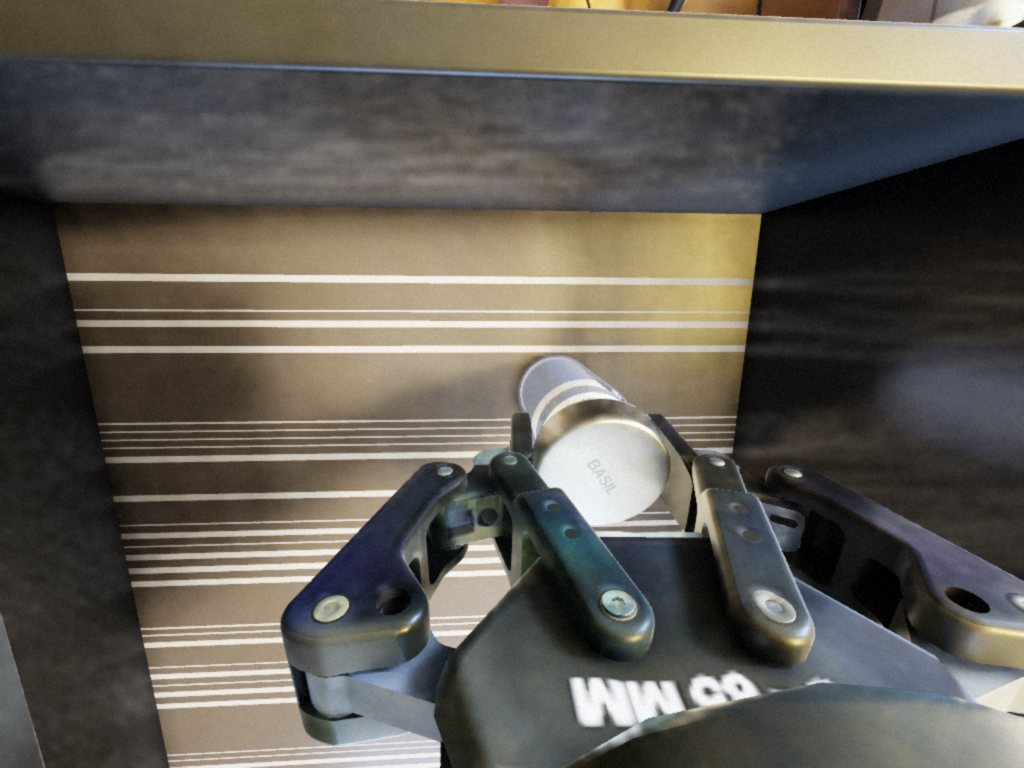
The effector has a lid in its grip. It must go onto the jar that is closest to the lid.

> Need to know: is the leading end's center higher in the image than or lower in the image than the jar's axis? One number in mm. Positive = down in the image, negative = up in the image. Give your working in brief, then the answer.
Leading end at [595, 452], jar at [583, 432]
Gap along the axis ≈ 24.2 mm
Pushed straight on, it lands at [580, 430]
Its miss has a component of 1.6 px up in the image
Scale that way ≈ 2.31 px/mm
Offset = 1.6 / 2.31 = 0.7 mm
Answer: -0.7
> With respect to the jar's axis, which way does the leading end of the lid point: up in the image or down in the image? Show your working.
Leading end at [595, 452]
10 mm back along its center line: [600, 469]
If it were straight, that would be at [602, 463]
The difference has a component of 7.3 px down in the image
At about 2.79 px/mm, that's 7.3 / 2.79 = 2.6 mm
Its back end leans asin(2.6 / 10) = 15° that way, so its leading end points up in the image
Answer: Up
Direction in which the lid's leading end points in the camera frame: [-0.02, -0.46, 0.89]
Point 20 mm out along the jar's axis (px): [595, 449]
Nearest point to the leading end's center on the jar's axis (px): [598, 453]
